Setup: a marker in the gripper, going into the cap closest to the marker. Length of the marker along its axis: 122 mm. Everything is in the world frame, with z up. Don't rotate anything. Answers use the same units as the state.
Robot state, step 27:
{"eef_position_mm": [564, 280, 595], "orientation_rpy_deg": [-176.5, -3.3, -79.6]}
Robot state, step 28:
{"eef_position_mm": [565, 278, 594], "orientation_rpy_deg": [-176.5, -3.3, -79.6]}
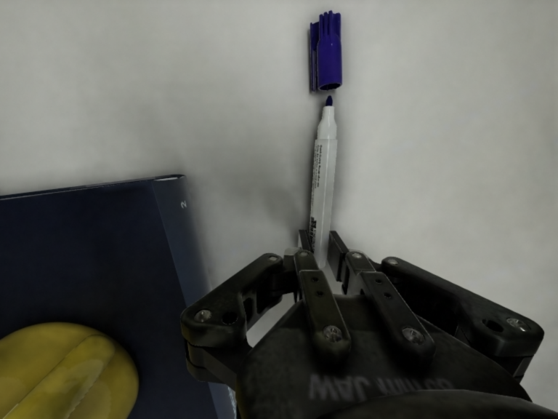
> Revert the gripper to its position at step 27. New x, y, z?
[564, 280, 595]
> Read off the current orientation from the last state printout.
[-176.5, -3.3, -79.6]
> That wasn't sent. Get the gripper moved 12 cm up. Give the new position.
[565, 278, 714]
